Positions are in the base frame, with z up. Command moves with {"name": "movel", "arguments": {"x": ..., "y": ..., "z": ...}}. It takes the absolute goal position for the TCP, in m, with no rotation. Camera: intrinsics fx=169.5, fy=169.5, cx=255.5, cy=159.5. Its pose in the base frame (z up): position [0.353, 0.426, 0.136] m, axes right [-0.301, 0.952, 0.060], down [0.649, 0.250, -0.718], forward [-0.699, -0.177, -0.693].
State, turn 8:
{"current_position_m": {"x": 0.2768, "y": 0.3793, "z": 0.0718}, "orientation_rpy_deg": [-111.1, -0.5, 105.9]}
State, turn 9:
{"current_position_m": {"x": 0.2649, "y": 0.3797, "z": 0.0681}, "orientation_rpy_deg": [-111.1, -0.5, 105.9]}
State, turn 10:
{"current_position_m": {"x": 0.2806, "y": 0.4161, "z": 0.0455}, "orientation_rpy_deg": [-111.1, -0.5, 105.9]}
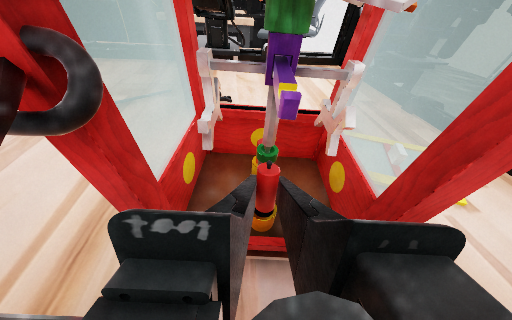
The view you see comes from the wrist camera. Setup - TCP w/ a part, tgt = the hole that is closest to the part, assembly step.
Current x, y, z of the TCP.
{"x": 0.2806, "y": 0.4161, "z": 0.0455}
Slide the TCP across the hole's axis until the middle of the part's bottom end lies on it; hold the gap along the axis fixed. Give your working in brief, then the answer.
Now at {"x": 0.2806, "y": 0.4161, "z": 0.0455}
Move by {"x": -0.0008, "y": -0.0007, "z": 0.0000}
x: 0.2806 - 0.0008 = 0.2798
y: 0.4161 - 0.0007 = 0.4154
z: 0.0455 + 0.0000 = 0.0455
=> {"name": "movel", "arguments": {"x": 0.2798, "y": 0.4154, "z": 0.0455}}
